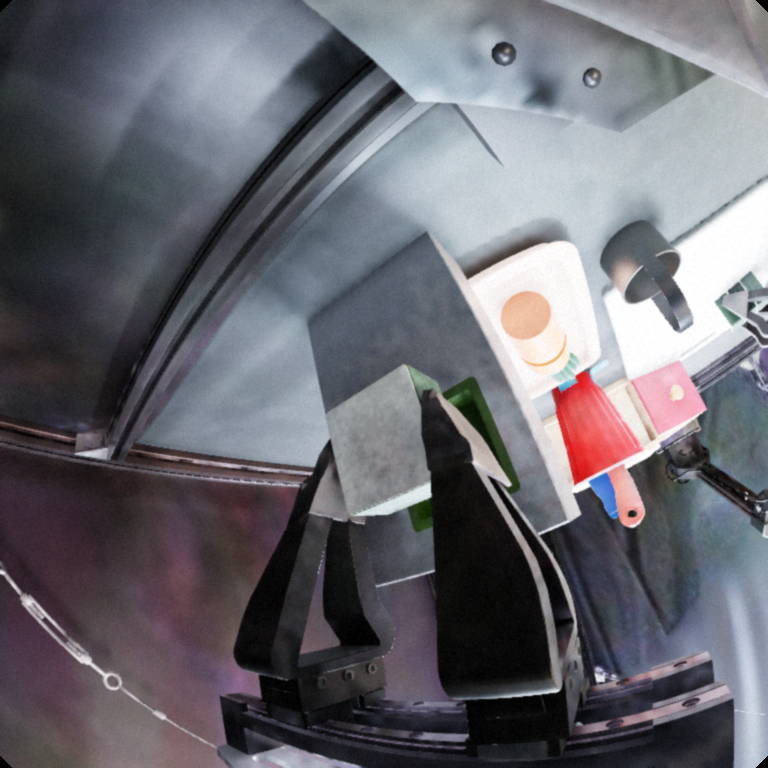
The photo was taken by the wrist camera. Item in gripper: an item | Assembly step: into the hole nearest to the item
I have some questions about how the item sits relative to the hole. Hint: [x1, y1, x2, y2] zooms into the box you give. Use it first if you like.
[300, 310, 550, 560]
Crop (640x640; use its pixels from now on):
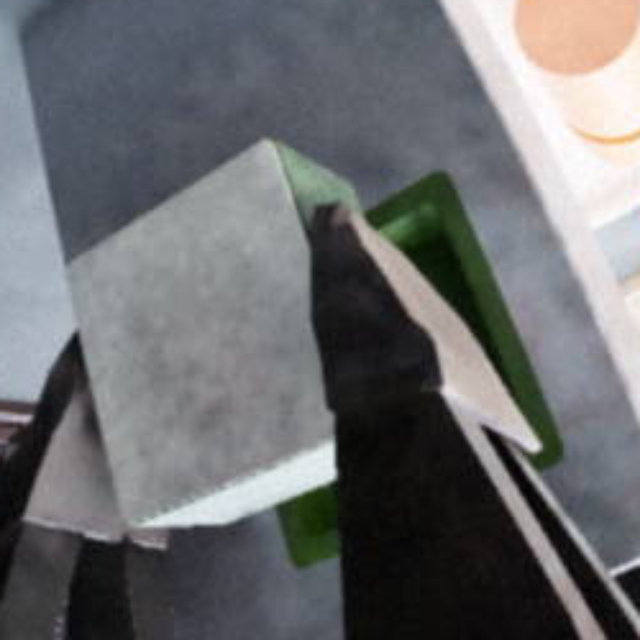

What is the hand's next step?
Move the item 6.9 mm towards the camera. Then push it straight in.

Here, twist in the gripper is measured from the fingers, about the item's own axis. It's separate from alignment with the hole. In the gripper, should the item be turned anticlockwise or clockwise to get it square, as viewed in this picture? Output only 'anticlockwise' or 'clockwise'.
clockwise

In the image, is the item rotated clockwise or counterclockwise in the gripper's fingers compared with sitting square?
counterclockwise

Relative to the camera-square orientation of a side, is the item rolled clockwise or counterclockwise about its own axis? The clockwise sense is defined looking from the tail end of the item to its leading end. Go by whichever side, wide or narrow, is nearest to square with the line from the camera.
counterclockwise

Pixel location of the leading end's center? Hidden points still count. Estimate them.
[286, 356]

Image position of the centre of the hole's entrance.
[371, 372]

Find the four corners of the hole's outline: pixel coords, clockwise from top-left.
[235, 310], [433, 198], [534, 444], [306, 540]

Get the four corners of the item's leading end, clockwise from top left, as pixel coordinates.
[157, 292], [352, 178], [447, 433], [220, 527]

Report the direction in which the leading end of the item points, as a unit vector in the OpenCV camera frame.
[0.59, 0.26, 0.77]

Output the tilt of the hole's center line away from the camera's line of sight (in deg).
27.4 degrees

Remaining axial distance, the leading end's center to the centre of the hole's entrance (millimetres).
12.5 mm

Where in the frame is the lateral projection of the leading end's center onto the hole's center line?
[329, 363]

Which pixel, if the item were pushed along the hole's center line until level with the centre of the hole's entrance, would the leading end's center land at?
[331, 366]

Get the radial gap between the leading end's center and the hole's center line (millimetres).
6.9 mm
